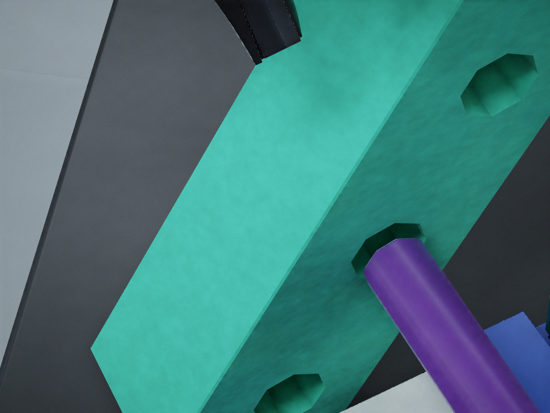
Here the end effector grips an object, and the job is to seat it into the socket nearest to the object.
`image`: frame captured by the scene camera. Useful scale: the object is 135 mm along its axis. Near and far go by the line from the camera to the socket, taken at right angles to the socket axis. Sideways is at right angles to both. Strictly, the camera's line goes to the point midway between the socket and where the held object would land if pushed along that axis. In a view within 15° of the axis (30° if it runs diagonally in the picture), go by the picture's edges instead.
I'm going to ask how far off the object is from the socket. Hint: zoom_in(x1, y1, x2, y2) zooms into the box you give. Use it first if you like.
zoom_in(270, 153, 530, 413)
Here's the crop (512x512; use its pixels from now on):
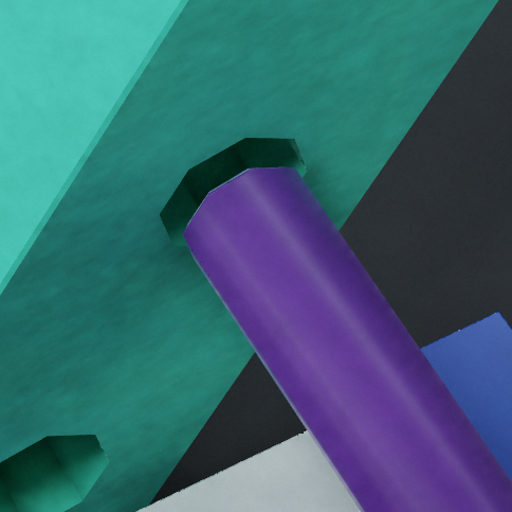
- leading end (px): (238, 205)
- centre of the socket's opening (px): (233, 192)
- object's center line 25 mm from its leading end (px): (328, 338)
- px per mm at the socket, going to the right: 7.2
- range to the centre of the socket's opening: 60.2 cm
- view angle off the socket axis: 58°
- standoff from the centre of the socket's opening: 2 mm
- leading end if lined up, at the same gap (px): (241, 205)
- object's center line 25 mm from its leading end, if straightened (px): (322, 339)
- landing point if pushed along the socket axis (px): (231, 193)
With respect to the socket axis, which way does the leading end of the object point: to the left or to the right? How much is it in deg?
2° left
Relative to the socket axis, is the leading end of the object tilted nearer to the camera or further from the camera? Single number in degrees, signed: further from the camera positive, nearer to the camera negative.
-2
